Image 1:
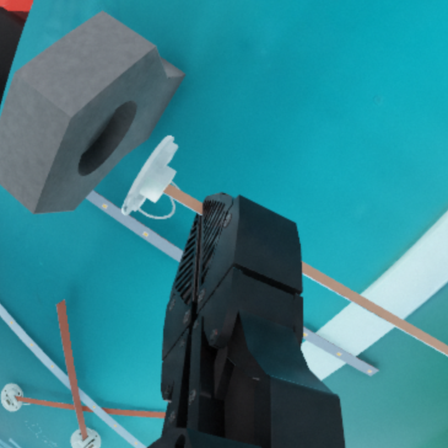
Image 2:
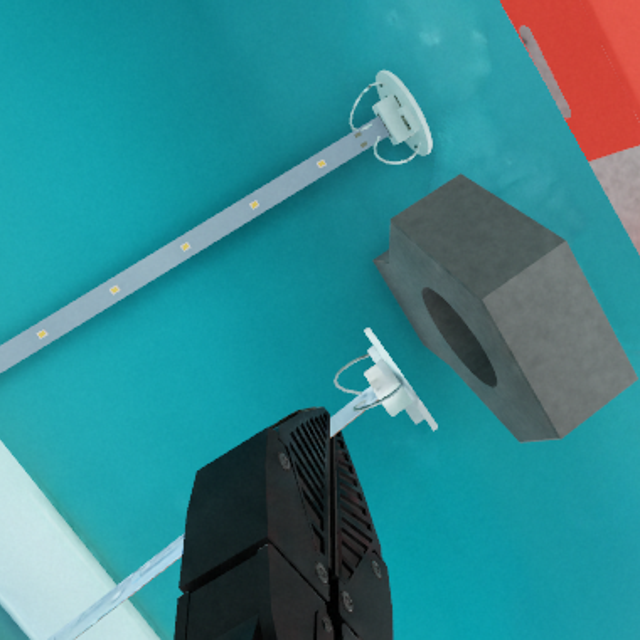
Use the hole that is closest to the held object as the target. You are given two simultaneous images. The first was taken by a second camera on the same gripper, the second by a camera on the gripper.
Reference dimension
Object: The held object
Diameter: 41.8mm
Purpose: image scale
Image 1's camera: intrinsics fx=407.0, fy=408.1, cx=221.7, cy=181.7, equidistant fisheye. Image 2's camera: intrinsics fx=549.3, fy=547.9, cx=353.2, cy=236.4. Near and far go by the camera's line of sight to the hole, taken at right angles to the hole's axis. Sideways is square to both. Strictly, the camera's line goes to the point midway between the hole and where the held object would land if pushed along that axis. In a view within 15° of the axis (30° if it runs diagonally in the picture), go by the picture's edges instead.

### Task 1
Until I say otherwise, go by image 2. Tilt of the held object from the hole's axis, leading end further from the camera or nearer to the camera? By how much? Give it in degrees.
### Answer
5.6° nearer

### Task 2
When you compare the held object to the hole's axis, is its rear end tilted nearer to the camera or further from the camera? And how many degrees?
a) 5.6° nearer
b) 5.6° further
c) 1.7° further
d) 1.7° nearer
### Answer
b

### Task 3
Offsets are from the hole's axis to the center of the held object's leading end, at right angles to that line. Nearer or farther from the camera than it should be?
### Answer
nearer

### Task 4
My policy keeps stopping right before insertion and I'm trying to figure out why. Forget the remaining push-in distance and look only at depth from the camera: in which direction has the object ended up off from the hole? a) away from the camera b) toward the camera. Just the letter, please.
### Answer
b

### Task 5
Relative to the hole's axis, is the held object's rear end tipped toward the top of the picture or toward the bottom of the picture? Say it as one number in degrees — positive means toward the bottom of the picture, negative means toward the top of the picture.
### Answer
0.7

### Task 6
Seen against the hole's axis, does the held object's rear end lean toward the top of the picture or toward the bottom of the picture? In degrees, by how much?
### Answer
0.7° down
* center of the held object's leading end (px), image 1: (145, 174)
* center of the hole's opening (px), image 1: (108, 138)
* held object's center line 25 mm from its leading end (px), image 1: (192, 202)
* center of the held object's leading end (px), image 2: (402, 375)
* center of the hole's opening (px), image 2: (457, 336)
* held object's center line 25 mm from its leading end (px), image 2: (345, 417)
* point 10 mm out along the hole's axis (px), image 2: (435, 352)
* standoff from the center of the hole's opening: 25.1 mm
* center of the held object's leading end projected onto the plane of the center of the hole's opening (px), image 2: (459, 335)
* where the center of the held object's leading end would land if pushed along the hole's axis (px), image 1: (104, 142)
